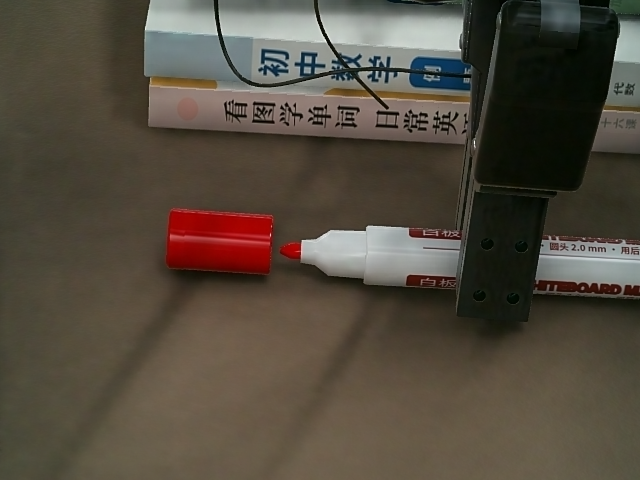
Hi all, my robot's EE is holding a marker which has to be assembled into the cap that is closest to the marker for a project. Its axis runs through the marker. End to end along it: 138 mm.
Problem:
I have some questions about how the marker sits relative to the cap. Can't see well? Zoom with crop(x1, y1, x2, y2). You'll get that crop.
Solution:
crop(240, 160, 400, 320)
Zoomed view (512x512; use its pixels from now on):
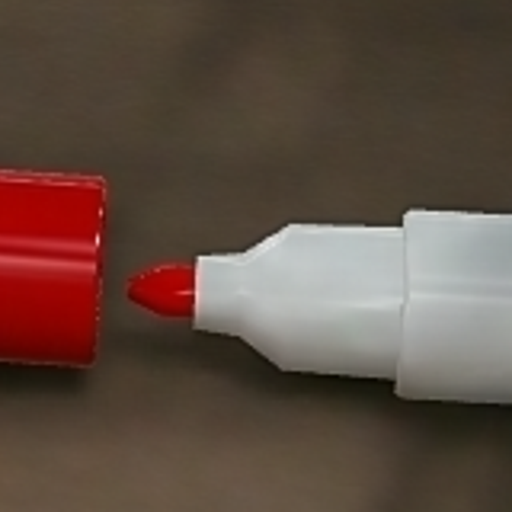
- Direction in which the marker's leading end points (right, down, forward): [-1.00, -0.05, -0.01]
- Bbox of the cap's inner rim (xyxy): [95, 194, 105, 350]
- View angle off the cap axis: 90°
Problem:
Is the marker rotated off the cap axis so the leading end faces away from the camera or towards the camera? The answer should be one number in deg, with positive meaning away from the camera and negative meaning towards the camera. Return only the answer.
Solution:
1
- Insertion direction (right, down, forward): [-1.00, -0.07, -0.02]
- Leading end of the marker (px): (127, 288)
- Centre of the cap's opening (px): (100, 272)
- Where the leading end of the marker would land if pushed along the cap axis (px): (99, 286)
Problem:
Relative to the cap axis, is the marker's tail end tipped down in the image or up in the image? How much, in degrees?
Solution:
Up, 1°
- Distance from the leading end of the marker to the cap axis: 2 mm
